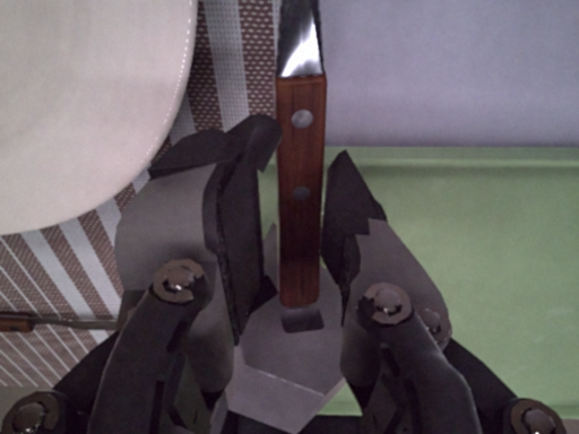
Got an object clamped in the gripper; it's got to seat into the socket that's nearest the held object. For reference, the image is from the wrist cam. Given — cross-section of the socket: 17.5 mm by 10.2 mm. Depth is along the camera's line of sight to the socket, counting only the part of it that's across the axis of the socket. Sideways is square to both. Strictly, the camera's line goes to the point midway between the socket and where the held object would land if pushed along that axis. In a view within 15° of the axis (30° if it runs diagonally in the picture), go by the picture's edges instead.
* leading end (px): (298, 298)
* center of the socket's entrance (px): (302, 320)
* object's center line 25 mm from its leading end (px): (298, 259)
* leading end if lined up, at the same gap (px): (304, 314)
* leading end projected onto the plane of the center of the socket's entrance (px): (295, 303)

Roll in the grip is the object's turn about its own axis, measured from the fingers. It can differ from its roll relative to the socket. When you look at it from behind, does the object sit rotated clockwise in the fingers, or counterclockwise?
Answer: counterclockwise

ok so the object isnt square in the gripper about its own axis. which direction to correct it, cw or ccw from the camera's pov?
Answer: cw

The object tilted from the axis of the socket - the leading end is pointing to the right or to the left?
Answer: right

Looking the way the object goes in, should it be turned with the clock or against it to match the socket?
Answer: Against it

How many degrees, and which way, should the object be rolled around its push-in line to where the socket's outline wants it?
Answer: 7° counterclockwise.

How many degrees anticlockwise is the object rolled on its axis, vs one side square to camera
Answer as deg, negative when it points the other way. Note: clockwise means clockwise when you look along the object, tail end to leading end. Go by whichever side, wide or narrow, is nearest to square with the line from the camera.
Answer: 9

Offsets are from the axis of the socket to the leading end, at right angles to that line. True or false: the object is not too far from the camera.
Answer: False
